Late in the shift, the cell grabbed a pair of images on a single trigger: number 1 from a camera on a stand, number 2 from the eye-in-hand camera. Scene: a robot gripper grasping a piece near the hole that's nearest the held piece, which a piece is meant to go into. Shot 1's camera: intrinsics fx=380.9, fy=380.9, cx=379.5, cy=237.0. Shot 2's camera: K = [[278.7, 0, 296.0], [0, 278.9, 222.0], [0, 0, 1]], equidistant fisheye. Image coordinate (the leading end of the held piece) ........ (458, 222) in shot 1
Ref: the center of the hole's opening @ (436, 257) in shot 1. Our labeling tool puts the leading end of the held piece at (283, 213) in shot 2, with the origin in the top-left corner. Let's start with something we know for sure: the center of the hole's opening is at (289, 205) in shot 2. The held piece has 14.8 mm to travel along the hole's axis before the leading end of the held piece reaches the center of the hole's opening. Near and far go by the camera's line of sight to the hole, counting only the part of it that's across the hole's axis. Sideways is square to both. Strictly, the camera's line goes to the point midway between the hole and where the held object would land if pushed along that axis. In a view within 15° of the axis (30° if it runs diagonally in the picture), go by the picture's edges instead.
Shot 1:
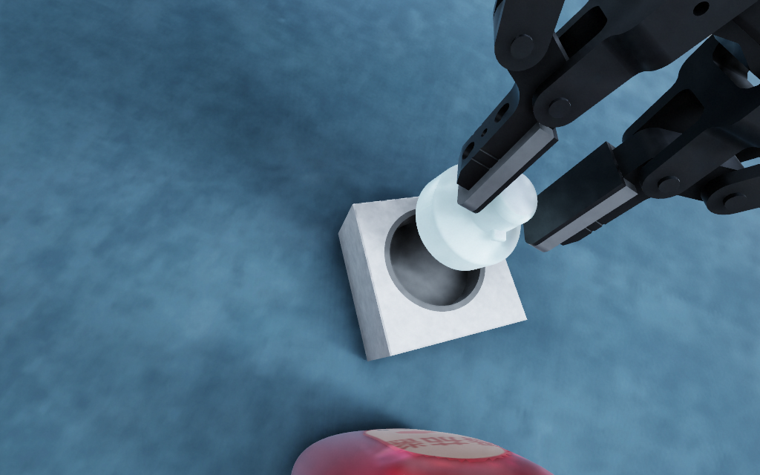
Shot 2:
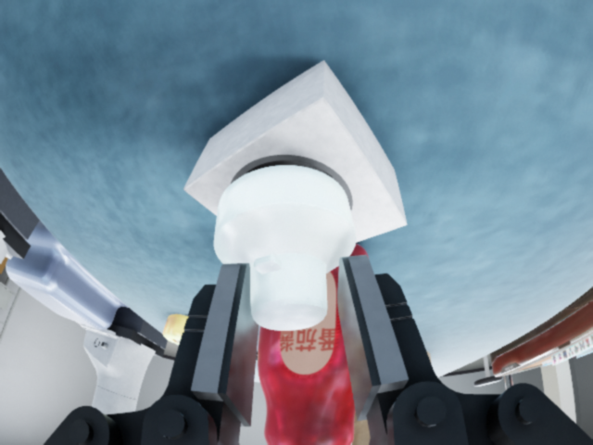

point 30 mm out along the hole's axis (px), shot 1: (469, 232)
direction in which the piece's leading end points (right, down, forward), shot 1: [-0.39, 0.23, 0.89]
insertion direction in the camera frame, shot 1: [-0.28, 0.35, 0.90]
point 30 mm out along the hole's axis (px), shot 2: (280, 273)
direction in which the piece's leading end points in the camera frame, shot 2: [-0.07, -0.80, 0.59]
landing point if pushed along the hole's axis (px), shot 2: (288, 182)
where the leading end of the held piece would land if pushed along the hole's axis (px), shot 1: (443, 234)

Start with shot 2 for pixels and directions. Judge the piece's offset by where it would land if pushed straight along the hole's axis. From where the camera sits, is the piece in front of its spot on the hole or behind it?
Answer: in front

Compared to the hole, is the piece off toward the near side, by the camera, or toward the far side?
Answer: Toward the near side, 11.9 mm.

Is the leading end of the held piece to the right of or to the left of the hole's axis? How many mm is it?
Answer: left, 1.8 mm

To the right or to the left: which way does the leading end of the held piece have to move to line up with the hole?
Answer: right

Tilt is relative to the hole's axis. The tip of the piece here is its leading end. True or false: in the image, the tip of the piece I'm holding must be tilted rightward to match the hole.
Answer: True

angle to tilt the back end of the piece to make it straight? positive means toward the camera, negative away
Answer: +2°

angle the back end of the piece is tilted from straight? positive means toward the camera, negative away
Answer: -2°

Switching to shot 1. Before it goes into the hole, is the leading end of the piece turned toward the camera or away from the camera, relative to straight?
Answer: toward
